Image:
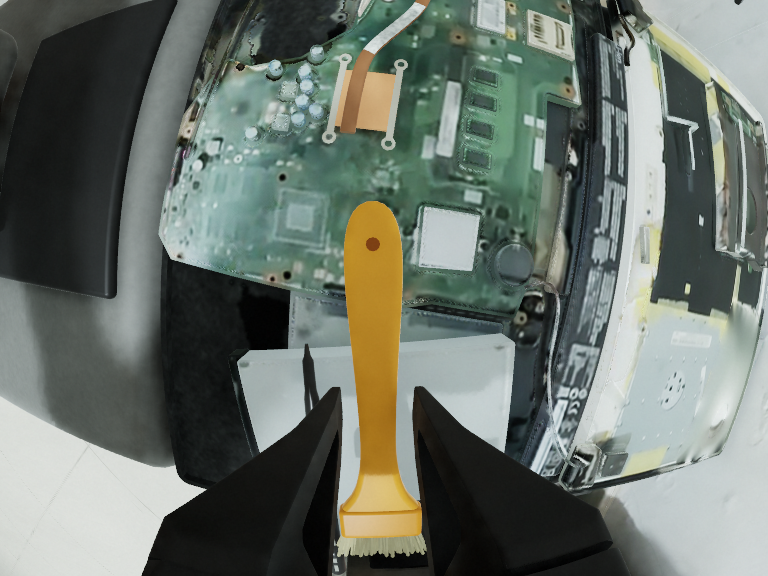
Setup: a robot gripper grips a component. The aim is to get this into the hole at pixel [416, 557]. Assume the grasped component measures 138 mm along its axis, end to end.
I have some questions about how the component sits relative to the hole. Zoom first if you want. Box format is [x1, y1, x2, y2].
[180, 156, 600, 576]
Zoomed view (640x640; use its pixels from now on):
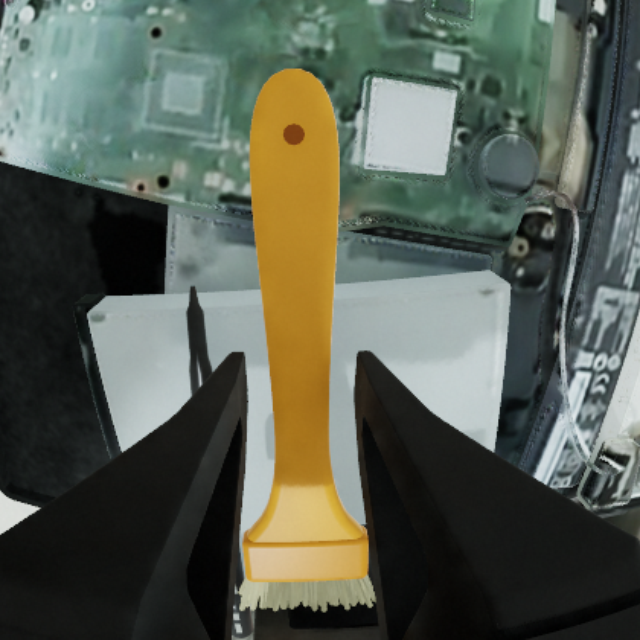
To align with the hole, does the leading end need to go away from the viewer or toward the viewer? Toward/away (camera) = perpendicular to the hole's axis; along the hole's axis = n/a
toward
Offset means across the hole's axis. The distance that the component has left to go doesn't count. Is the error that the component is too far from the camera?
Yes
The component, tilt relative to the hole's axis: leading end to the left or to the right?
left
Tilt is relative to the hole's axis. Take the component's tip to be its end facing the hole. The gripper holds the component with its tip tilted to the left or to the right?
The tip is tilted to the left.
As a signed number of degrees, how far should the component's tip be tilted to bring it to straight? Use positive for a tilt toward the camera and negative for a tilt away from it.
-7°
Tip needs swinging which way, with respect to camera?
Away from the camera.
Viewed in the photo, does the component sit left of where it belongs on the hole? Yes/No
Yes
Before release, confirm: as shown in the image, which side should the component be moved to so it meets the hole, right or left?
Right
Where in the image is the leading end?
[308, 603]
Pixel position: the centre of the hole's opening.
[360, 611]
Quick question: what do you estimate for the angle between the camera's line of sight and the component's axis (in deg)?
45 degrees
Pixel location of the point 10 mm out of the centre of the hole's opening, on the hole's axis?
[361, 590]
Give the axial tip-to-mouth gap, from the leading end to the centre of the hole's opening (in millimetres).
3.5 mm
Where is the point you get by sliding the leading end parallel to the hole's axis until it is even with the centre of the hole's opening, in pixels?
[308, 610]
